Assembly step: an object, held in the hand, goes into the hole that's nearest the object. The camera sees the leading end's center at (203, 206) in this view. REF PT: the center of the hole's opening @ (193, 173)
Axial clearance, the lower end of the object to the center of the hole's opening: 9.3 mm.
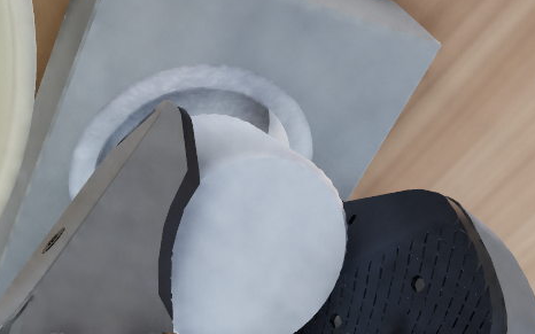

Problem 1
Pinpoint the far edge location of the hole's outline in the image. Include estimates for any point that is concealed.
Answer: (218, 243)
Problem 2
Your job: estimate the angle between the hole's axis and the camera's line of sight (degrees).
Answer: 39
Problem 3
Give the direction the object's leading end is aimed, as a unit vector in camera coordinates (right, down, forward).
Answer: [-0.31, -0.23, 0.92]
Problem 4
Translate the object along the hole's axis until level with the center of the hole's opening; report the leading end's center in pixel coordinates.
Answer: (192, 177)
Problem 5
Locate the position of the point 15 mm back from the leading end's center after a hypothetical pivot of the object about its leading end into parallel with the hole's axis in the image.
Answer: (221, 259)
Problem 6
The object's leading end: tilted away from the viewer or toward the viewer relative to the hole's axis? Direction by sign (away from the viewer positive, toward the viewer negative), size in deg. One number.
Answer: +14
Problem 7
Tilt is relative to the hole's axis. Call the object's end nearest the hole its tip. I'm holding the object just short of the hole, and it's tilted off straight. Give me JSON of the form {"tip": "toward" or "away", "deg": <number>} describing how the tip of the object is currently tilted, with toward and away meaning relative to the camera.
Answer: {"tip": "away", "deg": 14}
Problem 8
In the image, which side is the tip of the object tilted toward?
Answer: Left
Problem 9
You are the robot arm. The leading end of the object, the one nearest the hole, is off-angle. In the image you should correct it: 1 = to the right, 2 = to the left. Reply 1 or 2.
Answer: 1
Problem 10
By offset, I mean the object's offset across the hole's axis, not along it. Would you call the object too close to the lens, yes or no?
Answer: No
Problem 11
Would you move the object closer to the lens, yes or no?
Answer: Yes
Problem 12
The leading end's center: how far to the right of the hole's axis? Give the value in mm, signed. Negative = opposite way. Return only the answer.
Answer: -0.4
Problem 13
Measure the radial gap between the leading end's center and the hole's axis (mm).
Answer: 0.8
